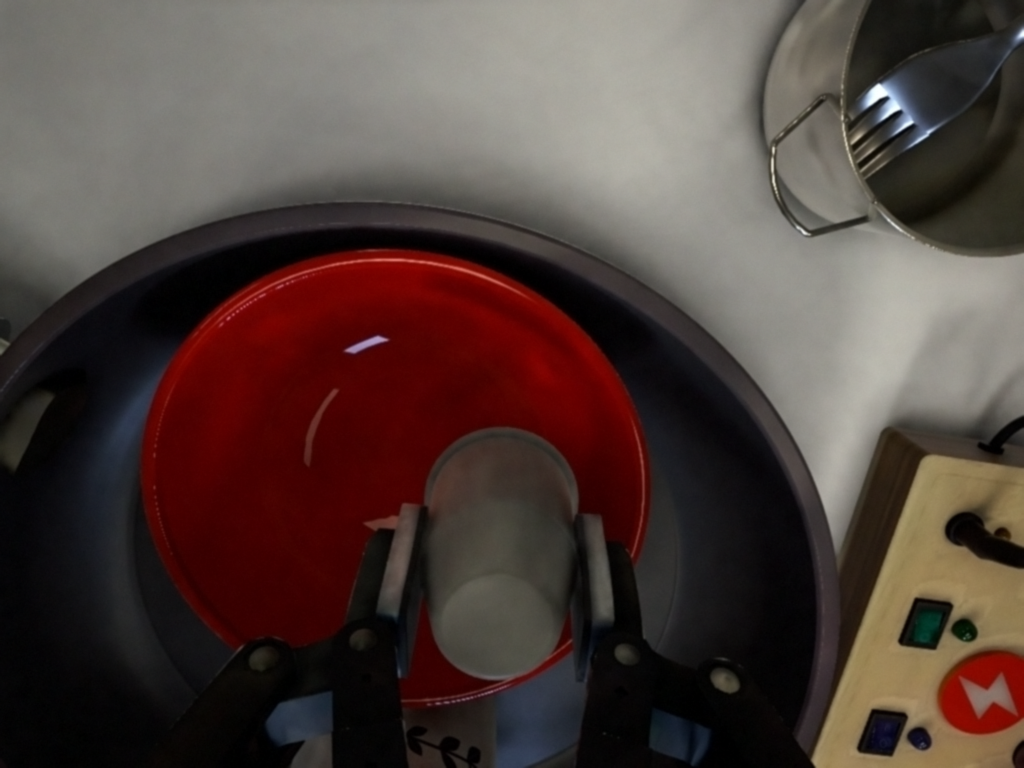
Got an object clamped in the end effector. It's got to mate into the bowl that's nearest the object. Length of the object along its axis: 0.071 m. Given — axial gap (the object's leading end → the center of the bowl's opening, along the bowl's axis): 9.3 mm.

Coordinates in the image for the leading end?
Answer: (501, 498)

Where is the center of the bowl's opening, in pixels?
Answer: (397, 504)

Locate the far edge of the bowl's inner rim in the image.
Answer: (371, 697)

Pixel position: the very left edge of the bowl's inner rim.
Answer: (154, 468)

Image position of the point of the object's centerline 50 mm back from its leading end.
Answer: (498, 578)

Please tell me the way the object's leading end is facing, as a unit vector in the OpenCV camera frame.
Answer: [0.00, -0.22, 0.98]

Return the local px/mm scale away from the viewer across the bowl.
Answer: 2.8

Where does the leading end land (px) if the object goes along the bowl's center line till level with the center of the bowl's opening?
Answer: (501, 485)

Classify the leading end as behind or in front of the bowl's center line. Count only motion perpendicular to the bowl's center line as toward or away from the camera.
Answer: in front

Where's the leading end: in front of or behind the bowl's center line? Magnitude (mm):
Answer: in front, 12 mm

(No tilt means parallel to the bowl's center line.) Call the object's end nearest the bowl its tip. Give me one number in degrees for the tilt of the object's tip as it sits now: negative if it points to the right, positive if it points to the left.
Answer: -2°

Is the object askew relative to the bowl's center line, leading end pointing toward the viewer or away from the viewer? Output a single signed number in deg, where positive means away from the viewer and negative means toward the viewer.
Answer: 5

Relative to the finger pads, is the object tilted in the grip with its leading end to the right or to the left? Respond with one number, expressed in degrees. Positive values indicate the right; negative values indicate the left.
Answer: 0
